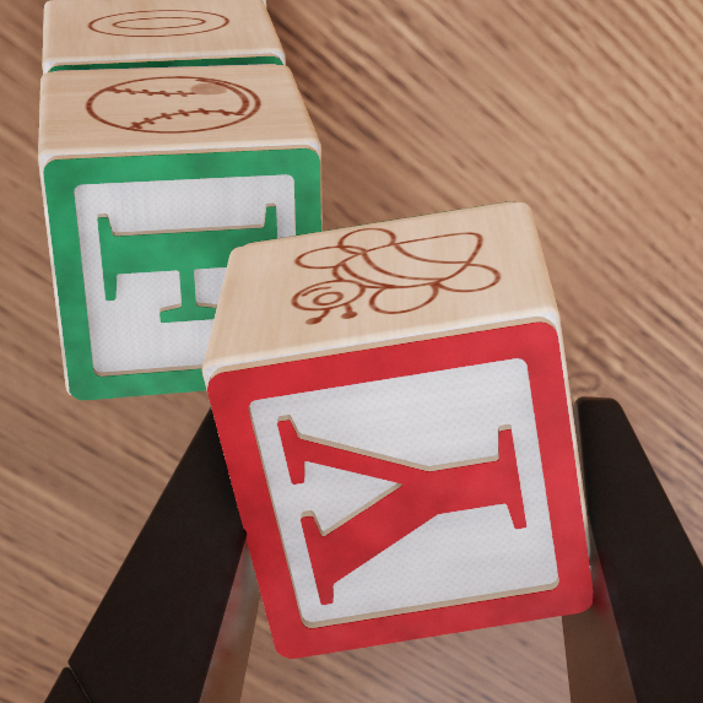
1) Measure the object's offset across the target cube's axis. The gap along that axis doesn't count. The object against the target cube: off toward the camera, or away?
away
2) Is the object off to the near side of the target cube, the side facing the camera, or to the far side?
far
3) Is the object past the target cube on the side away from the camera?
Yes
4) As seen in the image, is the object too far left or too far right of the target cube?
Too far right
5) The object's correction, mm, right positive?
-19.2 mm
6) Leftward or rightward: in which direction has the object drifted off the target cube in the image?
Rightward
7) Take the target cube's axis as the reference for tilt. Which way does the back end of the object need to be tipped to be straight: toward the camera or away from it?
The back end needs to be tipped away from the camera.
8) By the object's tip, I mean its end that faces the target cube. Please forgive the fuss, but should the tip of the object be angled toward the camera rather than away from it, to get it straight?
Yes
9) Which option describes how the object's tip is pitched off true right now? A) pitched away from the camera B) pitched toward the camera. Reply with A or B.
A
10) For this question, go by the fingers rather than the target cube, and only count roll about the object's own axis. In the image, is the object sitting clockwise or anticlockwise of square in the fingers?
anticlockwise
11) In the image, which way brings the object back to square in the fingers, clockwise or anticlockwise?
clockwise
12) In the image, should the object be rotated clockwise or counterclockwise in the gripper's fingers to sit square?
clockwise
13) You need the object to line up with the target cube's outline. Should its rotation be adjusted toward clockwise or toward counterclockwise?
It should be adjusted toward clockwise.
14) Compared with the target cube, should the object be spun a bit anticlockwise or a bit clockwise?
clockwise
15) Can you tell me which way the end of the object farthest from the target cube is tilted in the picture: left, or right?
Left
